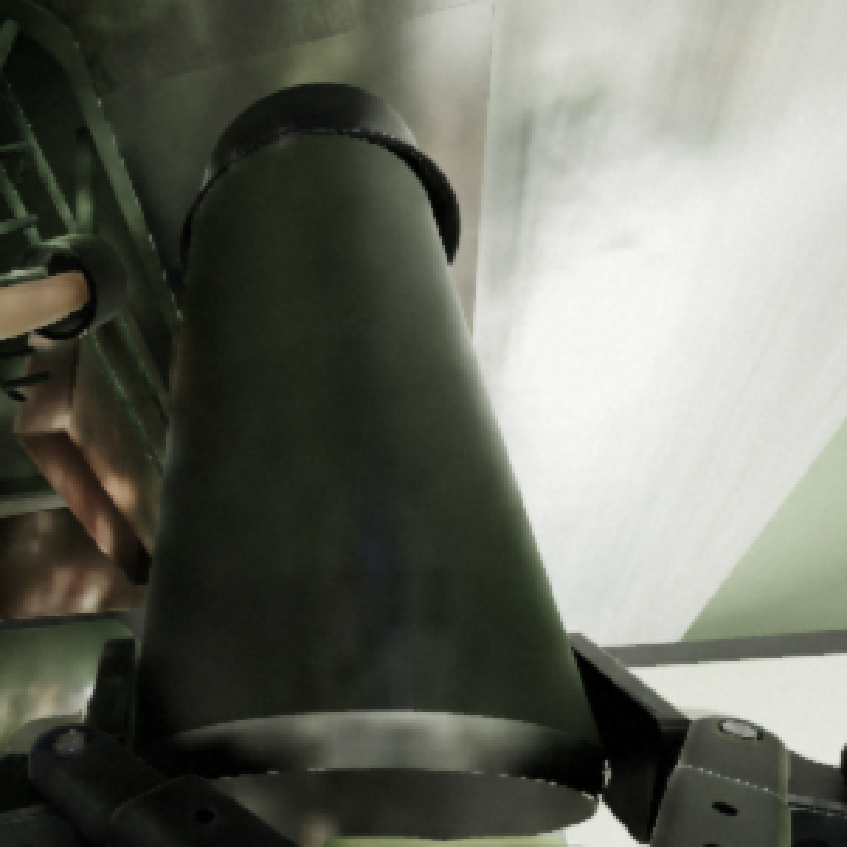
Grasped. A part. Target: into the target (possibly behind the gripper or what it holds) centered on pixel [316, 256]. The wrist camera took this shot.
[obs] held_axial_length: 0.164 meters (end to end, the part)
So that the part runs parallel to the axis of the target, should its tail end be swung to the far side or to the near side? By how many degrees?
1° to the far side
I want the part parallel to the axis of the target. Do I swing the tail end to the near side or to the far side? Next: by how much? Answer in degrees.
1° to the far side
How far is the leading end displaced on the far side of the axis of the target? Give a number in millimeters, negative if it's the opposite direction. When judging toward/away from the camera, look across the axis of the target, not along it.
-9.1
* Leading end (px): [309, 244]
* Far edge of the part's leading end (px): [318, 328]
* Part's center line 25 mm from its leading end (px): [314, 302]
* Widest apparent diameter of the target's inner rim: 269 px
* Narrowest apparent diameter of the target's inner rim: 206 px
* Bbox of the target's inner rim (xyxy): [186, 136, 451, 347]
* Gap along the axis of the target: 4.4 mm
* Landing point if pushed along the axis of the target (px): [308, 234]
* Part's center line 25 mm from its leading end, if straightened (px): [315, 303]
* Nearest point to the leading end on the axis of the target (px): [318, 266]
